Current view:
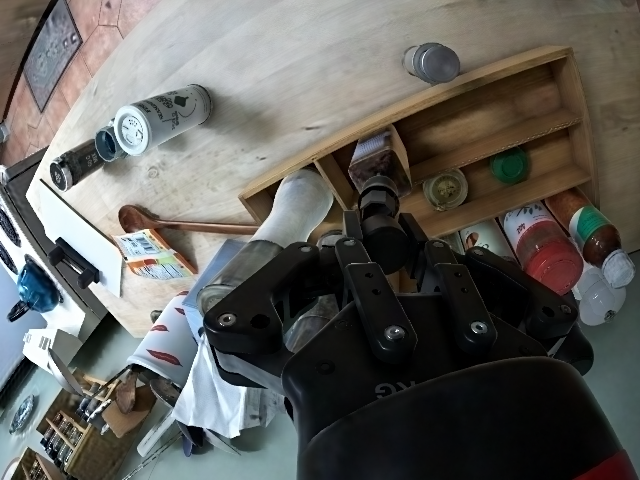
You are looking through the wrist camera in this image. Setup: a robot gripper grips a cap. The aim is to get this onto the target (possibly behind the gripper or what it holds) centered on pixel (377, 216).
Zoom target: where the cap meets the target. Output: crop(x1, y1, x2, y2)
crop(320, 180, 420, 280)
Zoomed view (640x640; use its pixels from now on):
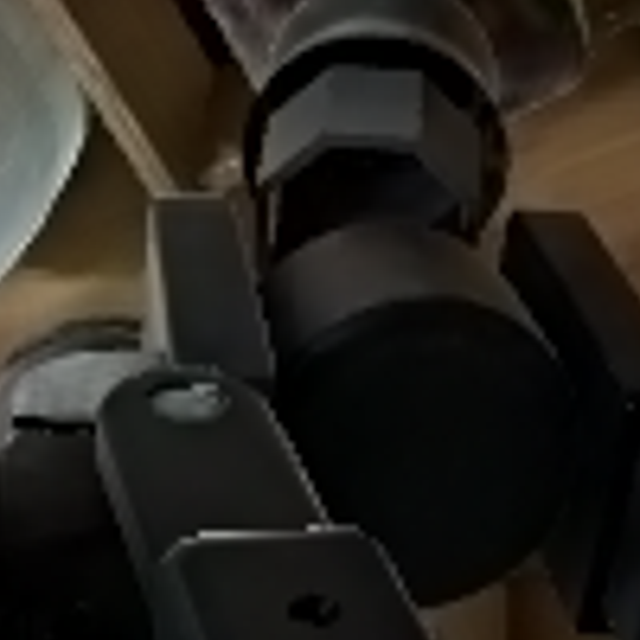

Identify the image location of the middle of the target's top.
(365, 235)

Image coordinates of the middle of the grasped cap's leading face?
(378, 369)

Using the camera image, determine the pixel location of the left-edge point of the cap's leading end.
(222, 368)

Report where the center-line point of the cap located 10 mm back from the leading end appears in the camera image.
(399, 420)

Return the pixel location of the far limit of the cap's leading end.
(370, 507)

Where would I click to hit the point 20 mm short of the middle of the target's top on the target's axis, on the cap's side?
(353, 357)

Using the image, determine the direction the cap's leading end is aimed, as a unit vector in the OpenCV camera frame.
[0.00, -0.42, 0.91]

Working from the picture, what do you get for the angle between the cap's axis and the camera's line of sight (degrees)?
26.6

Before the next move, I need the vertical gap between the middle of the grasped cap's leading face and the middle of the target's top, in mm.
16.4

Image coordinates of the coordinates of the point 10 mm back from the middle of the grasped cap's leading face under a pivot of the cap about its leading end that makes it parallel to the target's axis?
(372, 438)

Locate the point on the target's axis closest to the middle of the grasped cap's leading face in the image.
(356, 333)

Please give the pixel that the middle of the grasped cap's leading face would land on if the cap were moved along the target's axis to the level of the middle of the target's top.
(386, 269)

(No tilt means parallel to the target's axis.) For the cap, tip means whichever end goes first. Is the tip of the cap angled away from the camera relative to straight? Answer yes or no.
yes

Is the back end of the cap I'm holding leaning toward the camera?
Yes.

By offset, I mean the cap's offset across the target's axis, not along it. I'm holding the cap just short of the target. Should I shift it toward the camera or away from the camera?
I should shift it toward the camera.

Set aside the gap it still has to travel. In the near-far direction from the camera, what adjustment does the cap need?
Move it nearer the camera.

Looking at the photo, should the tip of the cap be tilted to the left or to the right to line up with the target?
To the right.

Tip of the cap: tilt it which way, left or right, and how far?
12.0° to the right

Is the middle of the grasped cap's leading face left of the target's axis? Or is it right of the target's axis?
Right

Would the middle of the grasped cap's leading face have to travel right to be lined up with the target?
No
